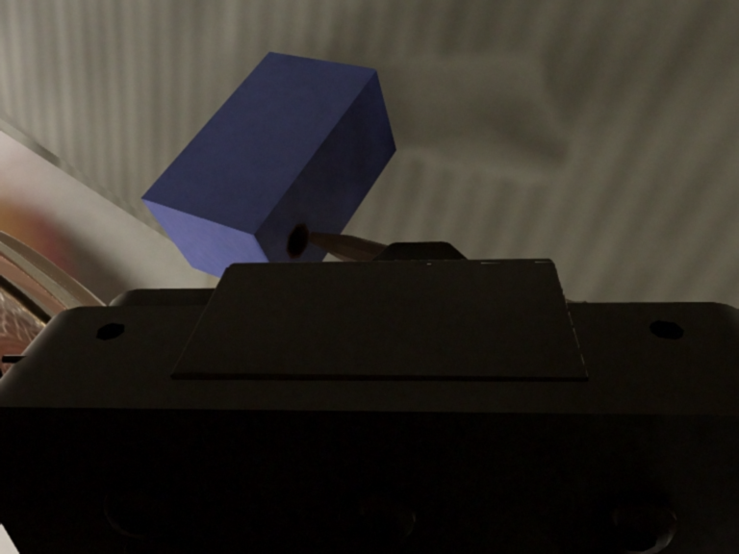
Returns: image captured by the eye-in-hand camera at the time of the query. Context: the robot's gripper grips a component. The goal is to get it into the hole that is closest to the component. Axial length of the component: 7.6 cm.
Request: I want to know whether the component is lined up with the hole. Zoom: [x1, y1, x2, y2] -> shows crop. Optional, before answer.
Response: [280, 160, 430, 310]
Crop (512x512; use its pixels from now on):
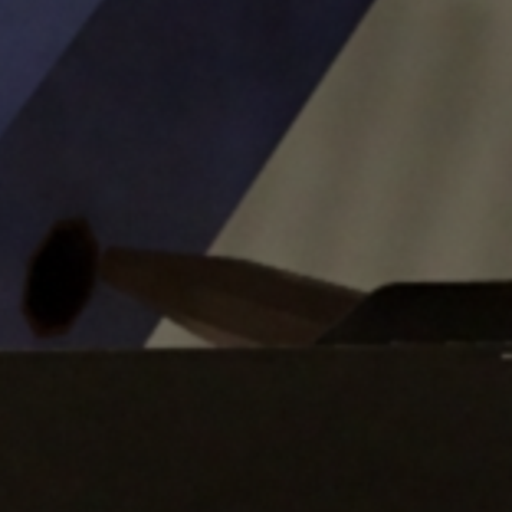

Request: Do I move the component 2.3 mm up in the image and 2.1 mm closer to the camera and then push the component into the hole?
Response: Not yet. That move goes the wrong way. Swing the component's back end 6° farther from the camera, pivoting on its leading end. Shift the component 2.3 mm down in the image and 2.1 mm closer to the camera. Then slide it straight in.
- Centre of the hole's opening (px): (61, 278)
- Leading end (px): (107, 262)
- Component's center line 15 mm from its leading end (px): (256, 310)
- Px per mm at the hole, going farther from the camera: 7.0
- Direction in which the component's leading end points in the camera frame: [-0.80, -0.27, 0.54]
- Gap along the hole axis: 2.4 mm
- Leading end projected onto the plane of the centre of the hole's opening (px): (83, 255)
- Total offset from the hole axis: 3.1 mm
